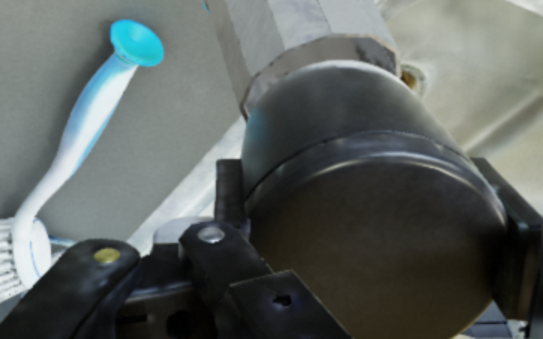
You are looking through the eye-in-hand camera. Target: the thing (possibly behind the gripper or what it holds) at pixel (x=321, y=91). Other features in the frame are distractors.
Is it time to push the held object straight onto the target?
No. Swing the held object's rear end 4° right and 27° farther from the camera, pivoting on its leading end. Move the held object 2 mm right and 1 mm closer to the camera. Then guide it straight on.

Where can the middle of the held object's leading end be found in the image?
(333, 140)

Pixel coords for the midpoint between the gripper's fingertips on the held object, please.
(345, 188)

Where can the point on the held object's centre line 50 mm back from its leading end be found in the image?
(367, 267)

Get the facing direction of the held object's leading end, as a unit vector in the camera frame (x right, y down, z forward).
[-0.02, -0.45, 0.89]

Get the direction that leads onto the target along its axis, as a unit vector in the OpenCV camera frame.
[-0.25, -0.76, 0.60]

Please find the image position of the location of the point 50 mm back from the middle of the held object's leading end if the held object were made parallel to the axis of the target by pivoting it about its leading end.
(404, 315)

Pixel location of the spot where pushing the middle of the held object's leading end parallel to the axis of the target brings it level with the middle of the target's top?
(315, 95)
